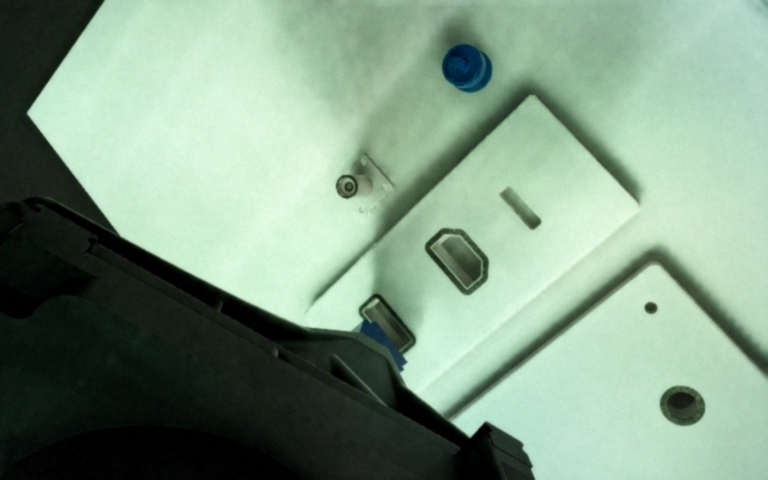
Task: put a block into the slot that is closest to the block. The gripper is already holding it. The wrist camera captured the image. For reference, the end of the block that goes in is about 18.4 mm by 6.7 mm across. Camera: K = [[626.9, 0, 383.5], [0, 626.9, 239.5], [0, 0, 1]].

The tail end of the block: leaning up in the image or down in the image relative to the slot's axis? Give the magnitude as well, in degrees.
up, 3°
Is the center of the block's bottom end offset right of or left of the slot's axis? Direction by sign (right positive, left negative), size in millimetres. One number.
2.6
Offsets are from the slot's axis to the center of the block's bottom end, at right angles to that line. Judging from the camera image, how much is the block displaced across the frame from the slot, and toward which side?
2.6 mm toward the right
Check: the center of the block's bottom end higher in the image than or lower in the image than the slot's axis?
lower
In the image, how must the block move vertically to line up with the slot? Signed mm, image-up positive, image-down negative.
+5.4 mm
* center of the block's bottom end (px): (384, 346)
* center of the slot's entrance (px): (386, 325)
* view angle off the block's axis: 24°
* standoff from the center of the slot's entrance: 8.9 mm
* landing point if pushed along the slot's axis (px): (393, 340)
